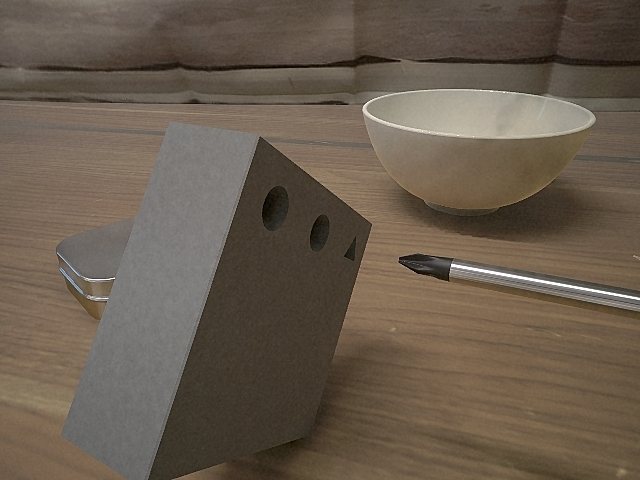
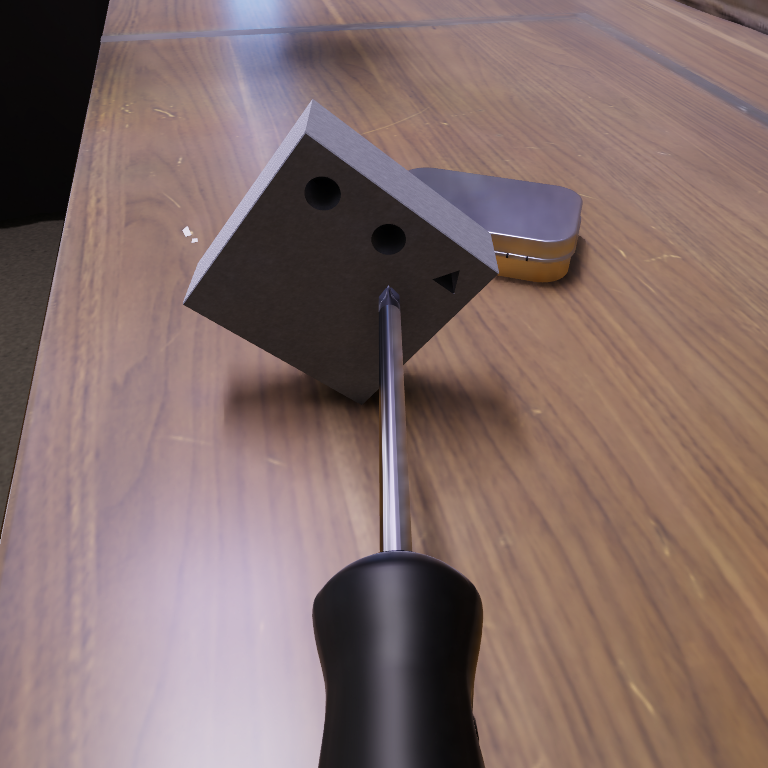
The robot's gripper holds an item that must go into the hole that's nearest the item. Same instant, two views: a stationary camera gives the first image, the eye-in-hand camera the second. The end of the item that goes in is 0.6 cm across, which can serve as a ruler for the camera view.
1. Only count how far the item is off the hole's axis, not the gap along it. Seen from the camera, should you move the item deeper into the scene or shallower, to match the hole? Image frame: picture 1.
Shallower
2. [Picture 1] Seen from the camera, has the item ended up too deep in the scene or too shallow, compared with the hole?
Too deep
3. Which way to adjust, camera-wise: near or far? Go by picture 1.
Near.
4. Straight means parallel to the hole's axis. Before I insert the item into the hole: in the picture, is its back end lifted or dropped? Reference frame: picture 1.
Lifted
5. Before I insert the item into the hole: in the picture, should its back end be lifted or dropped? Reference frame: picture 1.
Dropped
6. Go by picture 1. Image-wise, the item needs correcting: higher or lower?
Higher
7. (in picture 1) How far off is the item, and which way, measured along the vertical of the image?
2 mm toward the bottom
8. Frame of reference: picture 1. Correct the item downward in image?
No
